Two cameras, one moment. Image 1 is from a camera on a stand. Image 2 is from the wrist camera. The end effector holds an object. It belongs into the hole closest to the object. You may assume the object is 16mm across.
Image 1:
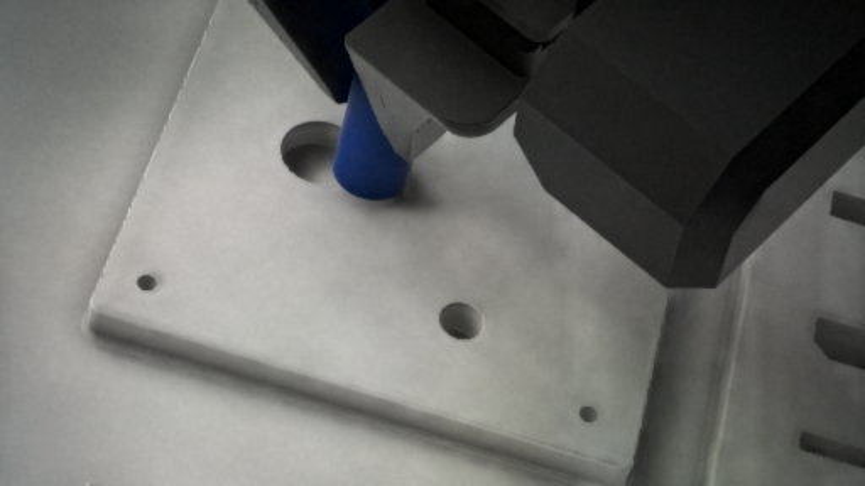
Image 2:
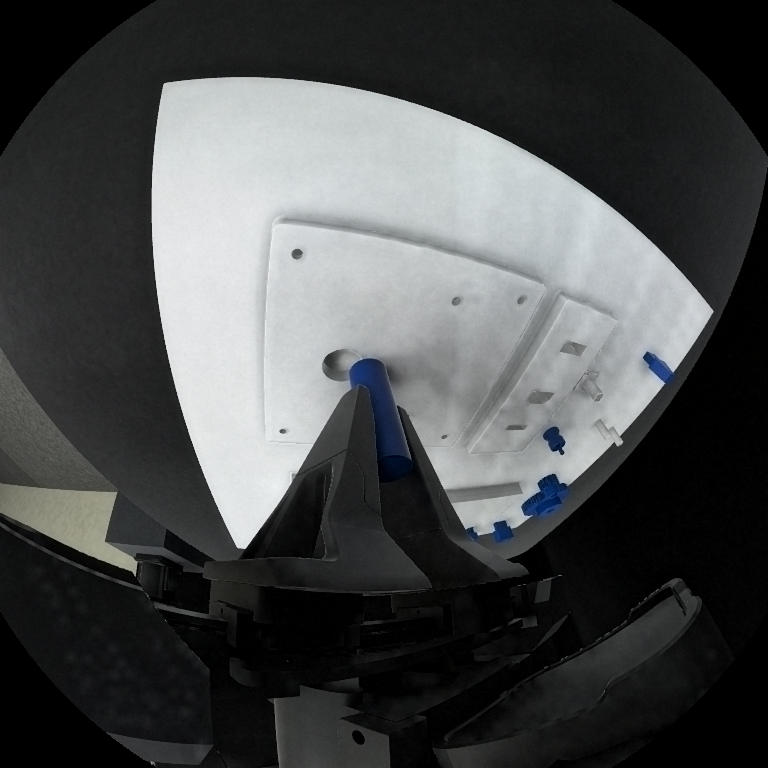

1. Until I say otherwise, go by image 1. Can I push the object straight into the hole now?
No. Shift the object 10.8 mm left and 2.8 mm away from the camera. Then guide it straight in.
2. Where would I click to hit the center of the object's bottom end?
(370, 172)
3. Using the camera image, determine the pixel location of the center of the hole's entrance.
(322, 152)
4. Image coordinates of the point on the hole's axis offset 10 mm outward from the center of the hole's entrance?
(329, 121)
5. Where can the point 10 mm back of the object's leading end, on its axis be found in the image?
(378, 140)
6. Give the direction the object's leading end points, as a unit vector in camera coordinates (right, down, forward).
[-0.19, 0.62, 0.76]
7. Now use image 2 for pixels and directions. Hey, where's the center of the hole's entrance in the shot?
(343, 366)
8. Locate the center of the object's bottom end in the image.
(367, 372)
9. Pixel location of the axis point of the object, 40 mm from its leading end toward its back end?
(383, 448)
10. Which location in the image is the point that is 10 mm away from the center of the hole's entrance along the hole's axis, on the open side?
(344, 382)
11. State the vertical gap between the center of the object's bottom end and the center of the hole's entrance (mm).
0.4 mm
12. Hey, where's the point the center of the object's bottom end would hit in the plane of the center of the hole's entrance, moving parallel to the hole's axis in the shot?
(367, 372)
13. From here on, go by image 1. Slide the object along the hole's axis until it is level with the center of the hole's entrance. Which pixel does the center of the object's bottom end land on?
(370, 173)
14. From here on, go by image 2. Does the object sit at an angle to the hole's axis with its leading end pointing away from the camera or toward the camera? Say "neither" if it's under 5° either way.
neither
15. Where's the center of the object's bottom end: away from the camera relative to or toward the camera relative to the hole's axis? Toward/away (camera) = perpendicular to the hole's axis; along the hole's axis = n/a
Away
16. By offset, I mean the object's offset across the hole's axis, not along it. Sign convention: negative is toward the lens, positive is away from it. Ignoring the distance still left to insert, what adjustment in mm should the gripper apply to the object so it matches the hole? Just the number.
-5.1
